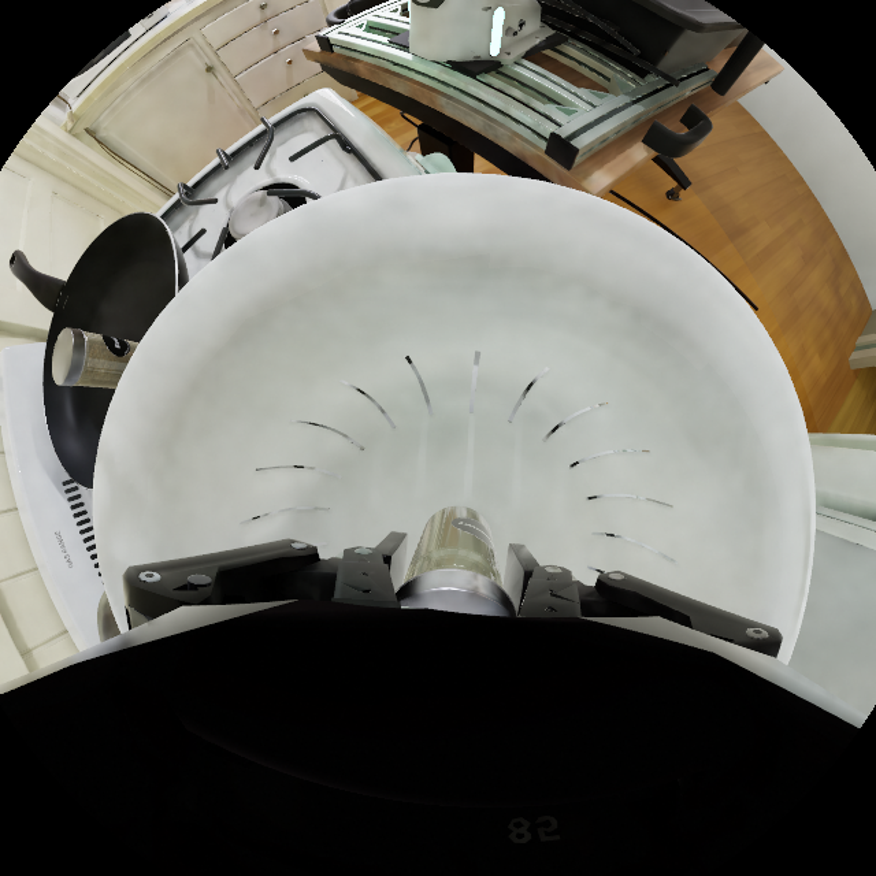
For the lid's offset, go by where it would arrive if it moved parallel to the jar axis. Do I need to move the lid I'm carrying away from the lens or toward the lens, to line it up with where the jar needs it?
I need to move it away from the lens.

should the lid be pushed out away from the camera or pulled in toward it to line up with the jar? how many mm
pushed out away from the camera, 4.5 mm
